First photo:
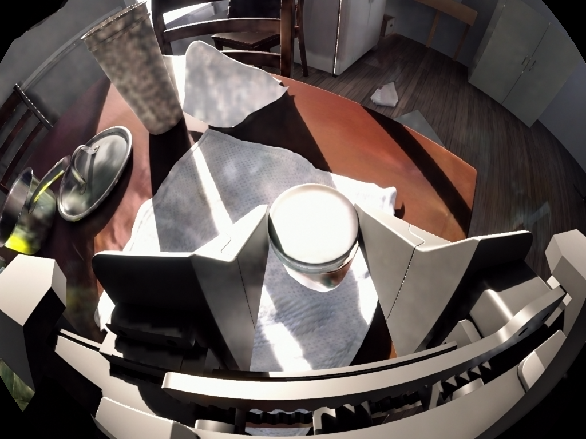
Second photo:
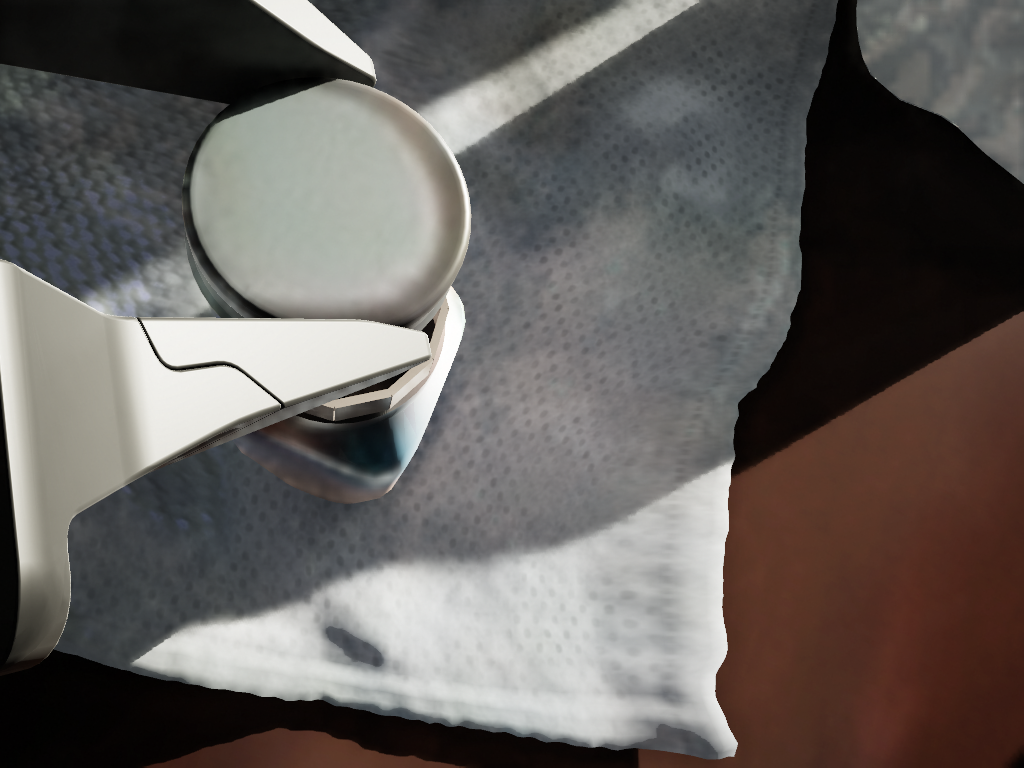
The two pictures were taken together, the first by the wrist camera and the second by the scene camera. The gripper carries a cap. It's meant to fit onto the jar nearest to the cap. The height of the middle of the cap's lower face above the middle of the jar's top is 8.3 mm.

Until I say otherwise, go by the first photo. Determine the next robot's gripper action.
Tilt the cap's top 5° closer to the camera, pivoting on its leading end. Move the cap 7.3 mm right and 3.4 mm farther from the camera. Then push it straight on.
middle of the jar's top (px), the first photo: (326, 235)
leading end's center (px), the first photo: (312, 232)
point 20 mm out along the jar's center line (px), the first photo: (331, 220)
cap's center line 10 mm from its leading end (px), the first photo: (314, 223)
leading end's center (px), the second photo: (326, 237)
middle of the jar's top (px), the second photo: (340, 301)
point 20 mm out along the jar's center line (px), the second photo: (341, 252)
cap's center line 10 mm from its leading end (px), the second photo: (331, 209)
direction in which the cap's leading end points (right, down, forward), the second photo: [-0.27, 0.25, 0.93]
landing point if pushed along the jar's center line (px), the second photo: (326, 258)
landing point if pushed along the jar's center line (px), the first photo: (311, 238)
